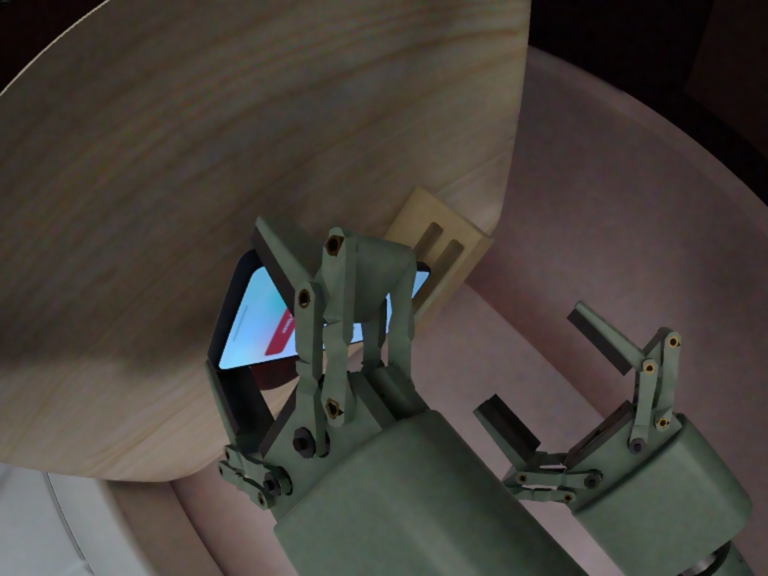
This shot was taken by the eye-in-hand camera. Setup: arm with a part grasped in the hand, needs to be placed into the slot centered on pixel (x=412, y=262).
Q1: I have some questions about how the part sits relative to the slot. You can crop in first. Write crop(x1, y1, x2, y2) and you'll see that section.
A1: crop(150, 110, 540, 500)
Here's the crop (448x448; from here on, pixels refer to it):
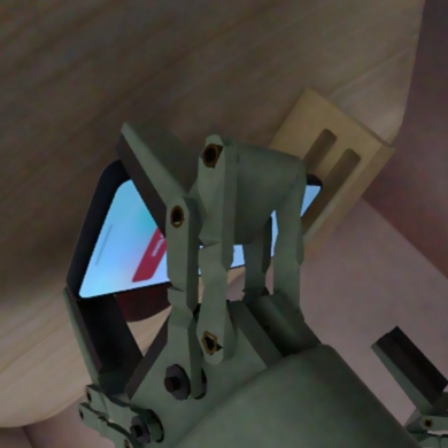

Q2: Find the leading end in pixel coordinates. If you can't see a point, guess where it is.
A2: (293, 218)

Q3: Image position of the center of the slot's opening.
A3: (301, 175)

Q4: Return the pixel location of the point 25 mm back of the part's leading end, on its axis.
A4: (274, 220)

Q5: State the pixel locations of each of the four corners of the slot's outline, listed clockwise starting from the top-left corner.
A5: (325, 126), (338, 137), (278, 221), (267, 209)

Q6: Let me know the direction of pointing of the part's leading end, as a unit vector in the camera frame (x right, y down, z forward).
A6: [0.57, -0.02, 0.82]

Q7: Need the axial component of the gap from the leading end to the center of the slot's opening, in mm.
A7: 1.4

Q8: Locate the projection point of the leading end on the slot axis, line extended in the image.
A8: (300, 175)

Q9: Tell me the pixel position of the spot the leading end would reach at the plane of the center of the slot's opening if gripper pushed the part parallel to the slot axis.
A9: (294, 218)

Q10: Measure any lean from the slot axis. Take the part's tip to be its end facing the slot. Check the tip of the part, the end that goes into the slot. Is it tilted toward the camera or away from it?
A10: Away from it

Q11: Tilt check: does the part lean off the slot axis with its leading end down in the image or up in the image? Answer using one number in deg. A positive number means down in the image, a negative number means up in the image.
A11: -0.4

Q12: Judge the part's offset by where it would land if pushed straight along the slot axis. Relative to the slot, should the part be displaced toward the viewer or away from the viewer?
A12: Toward the viewer

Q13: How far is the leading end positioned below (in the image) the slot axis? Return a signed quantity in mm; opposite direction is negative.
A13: 31.3

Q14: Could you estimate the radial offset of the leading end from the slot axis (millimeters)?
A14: 31.7
